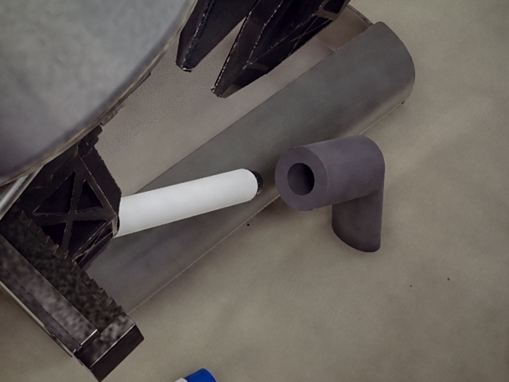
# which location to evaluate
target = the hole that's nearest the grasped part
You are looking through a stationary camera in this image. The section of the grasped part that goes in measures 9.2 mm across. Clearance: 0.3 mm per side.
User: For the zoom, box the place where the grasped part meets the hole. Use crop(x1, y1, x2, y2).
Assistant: crop(200, 70, 380, 250)
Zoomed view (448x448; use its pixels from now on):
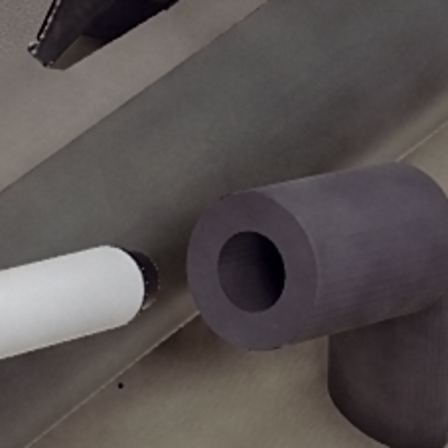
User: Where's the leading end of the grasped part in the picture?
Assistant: (134, 280)
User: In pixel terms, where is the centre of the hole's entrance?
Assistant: (251, 271)
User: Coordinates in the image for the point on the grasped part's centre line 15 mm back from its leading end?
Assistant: (64, 298)
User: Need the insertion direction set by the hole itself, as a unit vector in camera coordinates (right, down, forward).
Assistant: [0.59, -0.14, 0.80]
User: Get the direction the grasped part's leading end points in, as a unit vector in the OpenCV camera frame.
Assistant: [0.52, -0.14, 0.84]
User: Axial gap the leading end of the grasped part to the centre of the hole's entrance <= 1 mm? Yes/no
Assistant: no
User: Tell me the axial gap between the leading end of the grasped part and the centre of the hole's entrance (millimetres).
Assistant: 23.4 mm
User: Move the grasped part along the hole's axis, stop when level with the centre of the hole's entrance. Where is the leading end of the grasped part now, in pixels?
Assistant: (249, 253)
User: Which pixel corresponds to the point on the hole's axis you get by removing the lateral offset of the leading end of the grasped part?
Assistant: (135, 299)
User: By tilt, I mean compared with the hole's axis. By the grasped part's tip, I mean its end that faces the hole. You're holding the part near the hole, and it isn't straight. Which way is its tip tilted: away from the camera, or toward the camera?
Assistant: away
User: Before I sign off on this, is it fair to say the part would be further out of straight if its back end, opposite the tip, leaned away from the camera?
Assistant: No
